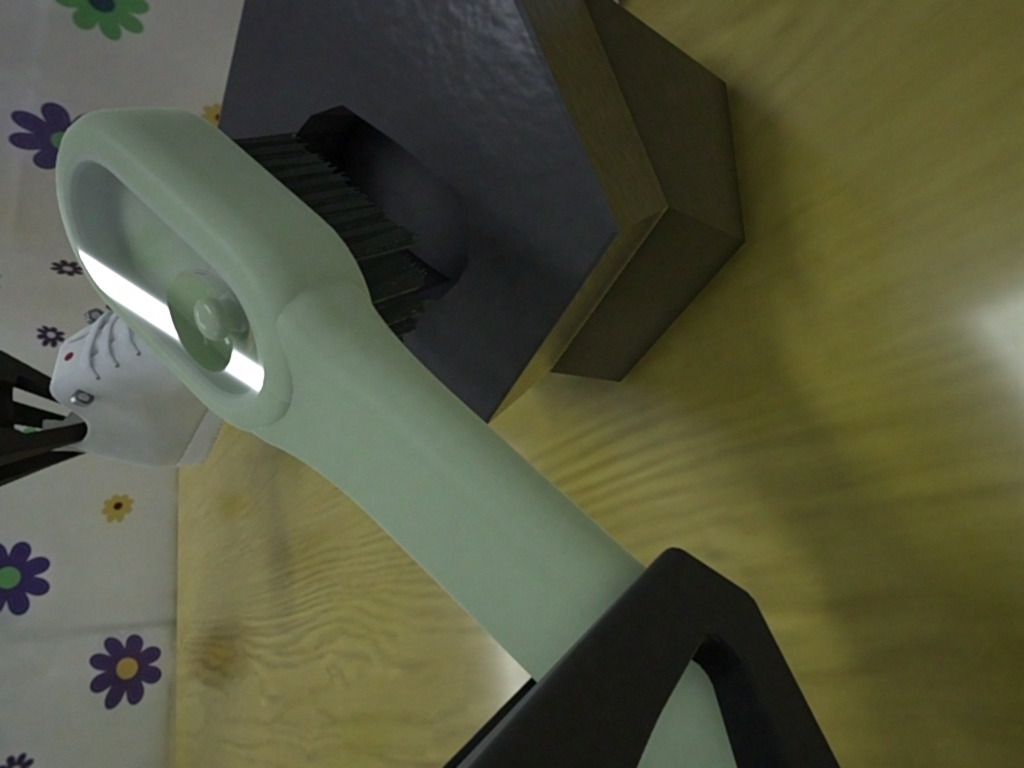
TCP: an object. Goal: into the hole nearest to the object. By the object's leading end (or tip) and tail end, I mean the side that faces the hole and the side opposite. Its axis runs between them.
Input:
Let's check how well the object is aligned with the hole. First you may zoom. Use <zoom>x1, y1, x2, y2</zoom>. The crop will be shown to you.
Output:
<zoom>80, 0, 610, 530</zoom>
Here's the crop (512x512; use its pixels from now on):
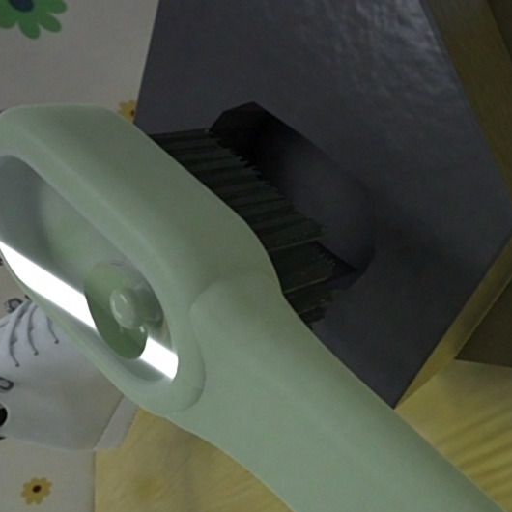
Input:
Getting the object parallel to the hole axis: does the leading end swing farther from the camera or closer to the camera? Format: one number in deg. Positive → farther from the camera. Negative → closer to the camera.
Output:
6
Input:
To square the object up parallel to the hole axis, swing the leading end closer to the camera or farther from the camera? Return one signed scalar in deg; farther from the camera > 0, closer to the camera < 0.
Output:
6
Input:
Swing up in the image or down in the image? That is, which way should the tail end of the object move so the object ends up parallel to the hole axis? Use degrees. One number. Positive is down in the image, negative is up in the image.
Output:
0
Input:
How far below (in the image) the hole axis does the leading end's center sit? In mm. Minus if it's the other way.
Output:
6
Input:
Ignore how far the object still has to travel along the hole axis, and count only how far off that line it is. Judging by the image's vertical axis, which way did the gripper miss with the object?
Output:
Down
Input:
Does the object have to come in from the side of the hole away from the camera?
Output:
No
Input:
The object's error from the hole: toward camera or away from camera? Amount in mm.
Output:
Toward camera, 6 mm.
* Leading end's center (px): (249, 230)
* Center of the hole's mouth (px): (286, 197)
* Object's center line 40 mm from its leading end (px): (79, 271)
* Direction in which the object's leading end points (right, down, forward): [0.54, -0.36, 0.76]
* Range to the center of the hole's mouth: 16.6 cm
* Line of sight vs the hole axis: 40°
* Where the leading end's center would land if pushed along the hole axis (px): (310, 215)
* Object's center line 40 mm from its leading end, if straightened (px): (91, 269)
